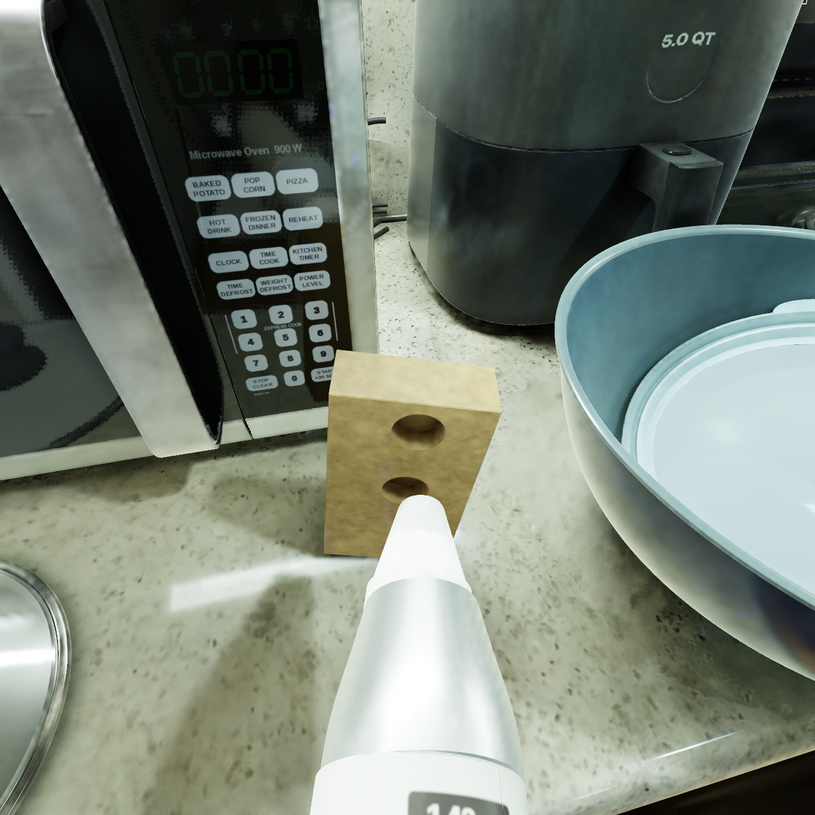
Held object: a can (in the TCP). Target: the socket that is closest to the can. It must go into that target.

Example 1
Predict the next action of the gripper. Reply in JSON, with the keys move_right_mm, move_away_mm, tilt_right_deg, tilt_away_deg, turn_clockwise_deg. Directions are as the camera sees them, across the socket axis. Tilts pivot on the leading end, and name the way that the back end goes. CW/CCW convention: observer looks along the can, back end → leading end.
{"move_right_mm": -0.8, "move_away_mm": -11.3, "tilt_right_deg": 1, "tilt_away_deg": 6, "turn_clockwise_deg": 0}
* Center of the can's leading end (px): x=421, y=505
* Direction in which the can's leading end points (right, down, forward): [0.04, -0.62, 0.78]
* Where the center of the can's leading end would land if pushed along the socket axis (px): x=420, y=449
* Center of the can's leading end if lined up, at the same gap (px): x=419, y=488
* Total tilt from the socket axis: 6°
